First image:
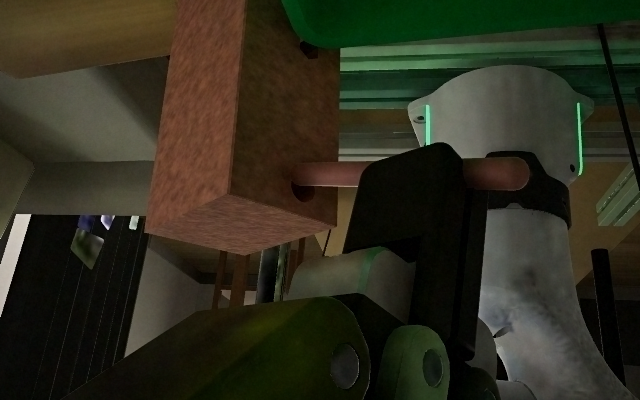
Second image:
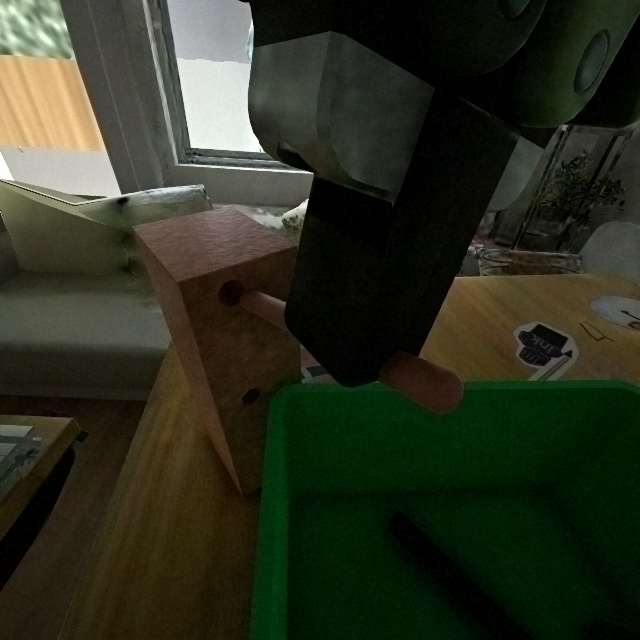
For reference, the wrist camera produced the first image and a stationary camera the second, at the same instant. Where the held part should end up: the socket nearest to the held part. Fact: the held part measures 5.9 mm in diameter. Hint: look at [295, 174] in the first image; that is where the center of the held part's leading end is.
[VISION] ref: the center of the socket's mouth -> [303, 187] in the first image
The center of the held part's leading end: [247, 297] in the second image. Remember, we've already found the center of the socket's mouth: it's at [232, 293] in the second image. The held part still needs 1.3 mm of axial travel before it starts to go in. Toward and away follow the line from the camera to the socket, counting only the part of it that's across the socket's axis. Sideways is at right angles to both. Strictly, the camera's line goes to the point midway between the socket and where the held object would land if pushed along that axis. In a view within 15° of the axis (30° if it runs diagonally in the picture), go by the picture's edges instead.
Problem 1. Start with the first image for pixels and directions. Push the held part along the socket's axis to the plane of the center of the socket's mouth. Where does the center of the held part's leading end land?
[292, 175]
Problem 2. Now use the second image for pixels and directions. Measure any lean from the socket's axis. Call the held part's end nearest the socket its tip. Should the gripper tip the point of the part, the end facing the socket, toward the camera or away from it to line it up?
Toward the camera
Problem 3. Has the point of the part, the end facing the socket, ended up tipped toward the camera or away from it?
Away from it
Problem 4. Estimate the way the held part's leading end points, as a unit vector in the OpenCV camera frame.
[-0.58, -0.25, 0.77]
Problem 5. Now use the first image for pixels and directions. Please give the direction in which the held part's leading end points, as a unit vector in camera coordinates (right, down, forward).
[-0.64, -0.03, 0.76]
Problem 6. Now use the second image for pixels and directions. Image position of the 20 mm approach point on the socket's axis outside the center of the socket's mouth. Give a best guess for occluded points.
[269, 328]
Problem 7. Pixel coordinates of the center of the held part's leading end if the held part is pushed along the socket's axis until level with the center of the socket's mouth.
[245, 295]
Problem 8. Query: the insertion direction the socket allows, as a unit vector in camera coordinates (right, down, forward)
[-0.62, -0.49, 0.62]
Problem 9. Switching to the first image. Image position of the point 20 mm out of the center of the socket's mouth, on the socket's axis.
[355, 166]
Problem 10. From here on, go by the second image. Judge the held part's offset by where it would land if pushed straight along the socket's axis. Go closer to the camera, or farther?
Closer.
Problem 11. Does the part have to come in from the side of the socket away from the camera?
Yes
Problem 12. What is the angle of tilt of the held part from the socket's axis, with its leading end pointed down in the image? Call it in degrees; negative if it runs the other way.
7
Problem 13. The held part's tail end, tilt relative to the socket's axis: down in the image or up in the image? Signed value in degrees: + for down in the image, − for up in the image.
-7
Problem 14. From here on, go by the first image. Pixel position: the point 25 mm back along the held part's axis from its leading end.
[361, 174]
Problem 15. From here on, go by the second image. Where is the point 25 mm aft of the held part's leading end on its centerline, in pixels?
[292, 319]
